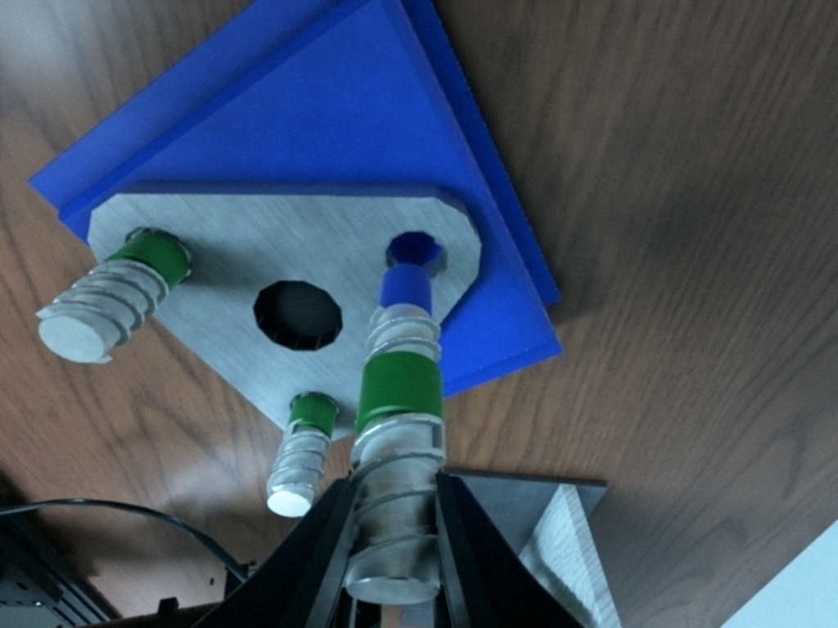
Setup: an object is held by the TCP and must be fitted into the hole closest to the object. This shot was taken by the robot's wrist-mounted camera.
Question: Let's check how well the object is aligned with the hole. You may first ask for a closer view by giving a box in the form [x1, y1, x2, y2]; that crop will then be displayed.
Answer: [240, 130, 550, 440]
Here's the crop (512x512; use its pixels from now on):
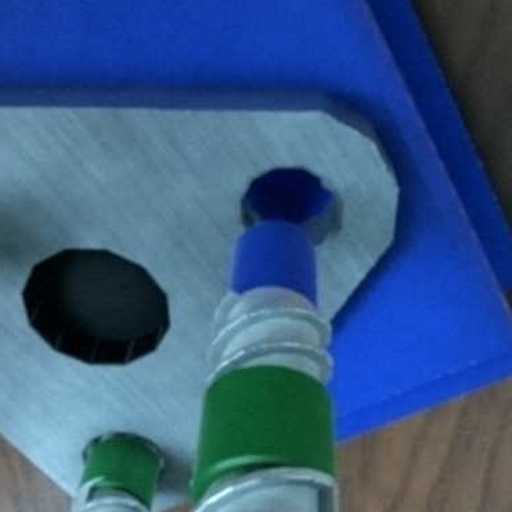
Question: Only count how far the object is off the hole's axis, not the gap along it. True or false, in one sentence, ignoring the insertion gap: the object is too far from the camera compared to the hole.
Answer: False, it is not too far from the camera.
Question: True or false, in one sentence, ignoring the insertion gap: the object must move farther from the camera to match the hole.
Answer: True, it must move farther from the camera.
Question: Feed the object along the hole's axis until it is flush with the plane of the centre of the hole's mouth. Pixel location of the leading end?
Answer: (277, 202)
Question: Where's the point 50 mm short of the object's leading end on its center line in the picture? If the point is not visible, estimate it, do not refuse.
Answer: (265, 469)
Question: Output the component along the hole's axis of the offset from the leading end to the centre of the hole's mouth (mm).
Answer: 18 mm
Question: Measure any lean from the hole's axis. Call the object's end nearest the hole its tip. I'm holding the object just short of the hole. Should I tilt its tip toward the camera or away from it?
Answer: Away from the camera.
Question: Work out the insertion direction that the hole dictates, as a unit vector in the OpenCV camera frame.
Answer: [0.00, -0.58, 0.81]
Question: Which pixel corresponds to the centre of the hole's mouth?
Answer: (288, 214)
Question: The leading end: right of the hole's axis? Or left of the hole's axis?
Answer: left
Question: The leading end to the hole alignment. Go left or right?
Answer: right
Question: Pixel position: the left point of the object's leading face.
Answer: (238, 244)
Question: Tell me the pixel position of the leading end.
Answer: (275, 246)
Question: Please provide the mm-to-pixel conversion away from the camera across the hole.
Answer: 4.1
